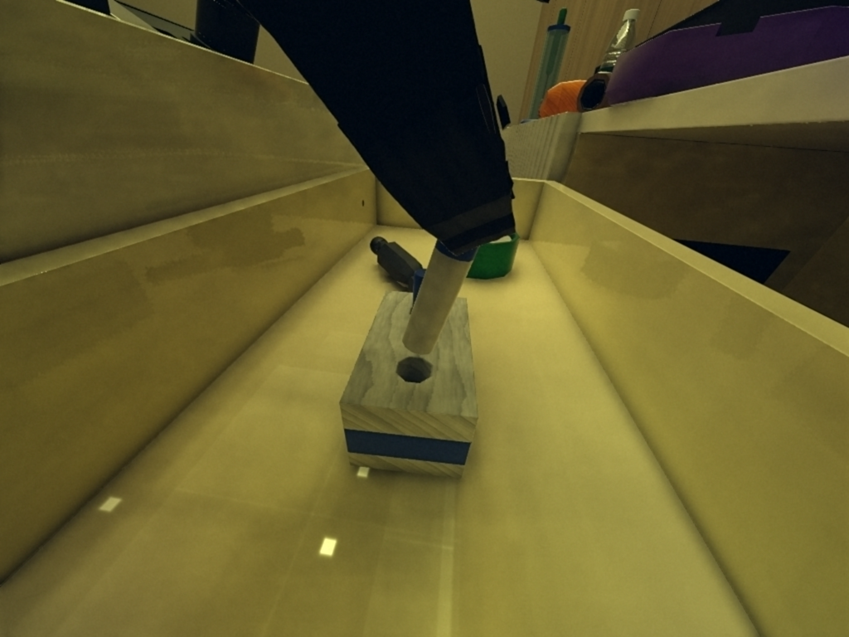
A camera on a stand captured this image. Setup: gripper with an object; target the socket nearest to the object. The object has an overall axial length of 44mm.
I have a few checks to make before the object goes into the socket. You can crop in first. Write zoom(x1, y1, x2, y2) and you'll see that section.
zoom(300, 240, 500, 440)
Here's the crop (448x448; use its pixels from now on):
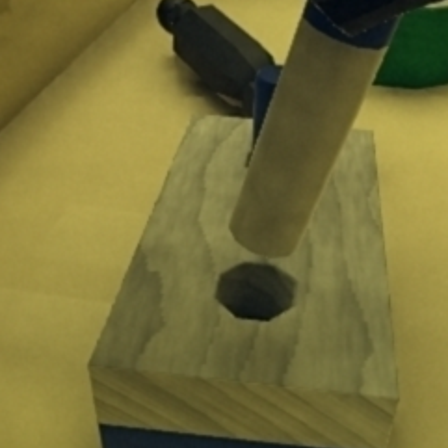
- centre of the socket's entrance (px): [256, 289]
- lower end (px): [263, 233]
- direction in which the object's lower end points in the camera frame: [-0.30, 0.79, 0.54]
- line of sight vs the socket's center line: 45°

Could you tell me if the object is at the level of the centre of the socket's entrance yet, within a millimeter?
no
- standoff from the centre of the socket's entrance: 11.7 mm
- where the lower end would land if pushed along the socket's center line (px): [259, 303]

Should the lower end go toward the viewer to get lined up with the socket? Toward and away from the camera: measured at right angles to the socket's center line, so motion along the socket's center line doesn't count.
no

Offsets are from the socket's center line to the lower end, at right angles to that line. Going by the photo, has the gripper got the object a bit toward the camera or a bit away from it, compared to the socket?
A bit toward the camera, 2.6 mm.

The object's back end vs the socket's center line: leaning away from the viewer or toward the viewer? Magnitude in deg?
0°

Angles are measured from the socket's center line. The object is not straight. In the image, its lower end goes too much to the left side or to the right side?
left

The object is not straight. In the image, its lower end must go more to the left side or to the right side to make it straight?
right
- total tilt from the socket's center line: 14°
